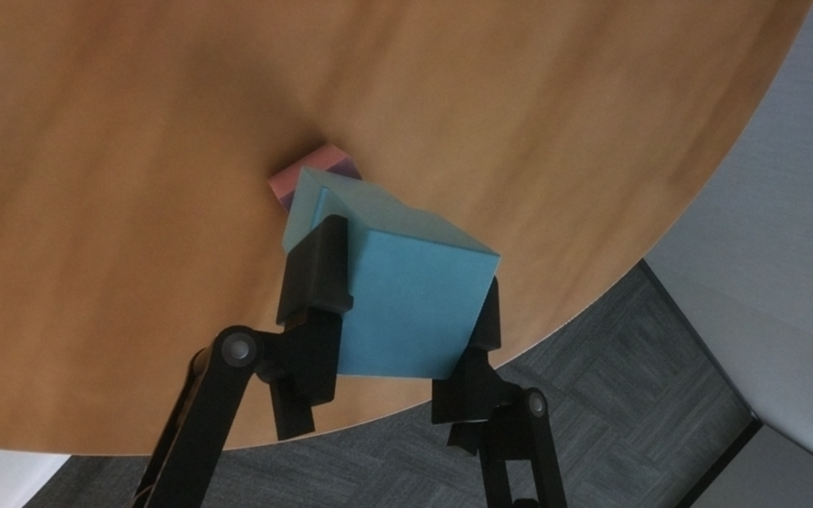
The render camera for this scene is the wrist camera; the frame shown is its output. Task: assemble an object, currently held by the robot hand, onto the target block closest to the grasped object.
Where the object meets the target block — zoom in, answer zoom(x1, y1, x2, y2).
zoom(180, 100, 470, 390)
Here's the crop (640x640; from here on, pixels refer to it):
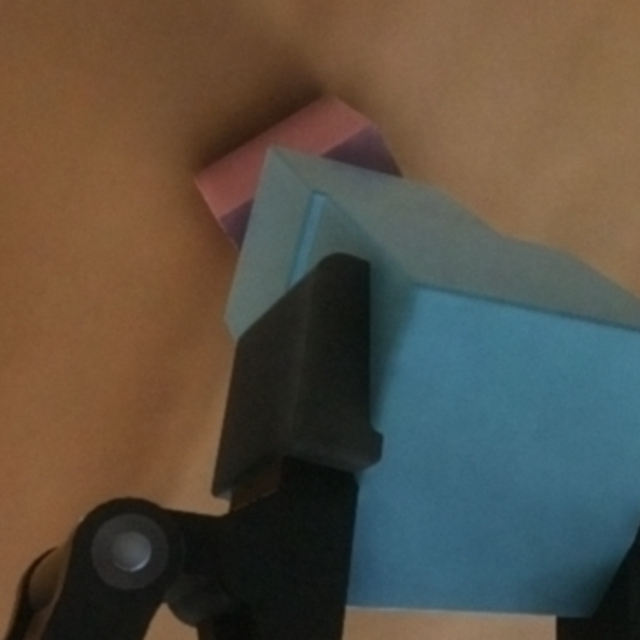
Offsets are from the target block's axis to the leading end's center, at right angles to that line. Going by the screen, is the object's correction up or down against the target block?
The correction is down on the screen.
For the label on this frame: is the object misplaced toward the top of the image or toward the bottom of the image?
Top
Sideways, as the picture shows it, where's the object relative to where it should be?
Too far left
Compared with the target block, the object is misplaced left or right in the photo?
Left
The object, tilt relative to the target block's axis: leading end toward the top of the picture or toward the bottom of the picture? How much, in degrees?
Down, 1 deg
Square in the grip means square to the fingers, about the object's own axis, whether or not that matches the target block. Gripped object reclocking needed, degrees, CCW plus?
-8°
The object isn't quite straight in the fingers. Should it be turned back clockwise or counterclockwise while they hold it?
It should be turned back clockwise, 8 degrees.
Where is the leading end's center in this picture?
(415, 347)
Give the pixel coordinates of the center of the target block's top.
(385, 313)
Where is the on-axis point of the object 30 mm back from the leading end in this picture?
(521, 472)
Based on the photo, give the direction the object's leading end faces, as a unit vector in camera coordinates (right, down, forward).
[-0.38, -0.36, 0.85]
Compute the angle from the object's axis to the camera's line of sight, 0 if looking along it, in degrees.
29 deg
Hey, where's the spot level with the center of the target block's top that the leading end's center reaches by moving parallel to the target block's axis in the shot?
(346, 266)
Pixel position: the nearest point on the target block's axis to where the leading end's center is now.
(459, 400)
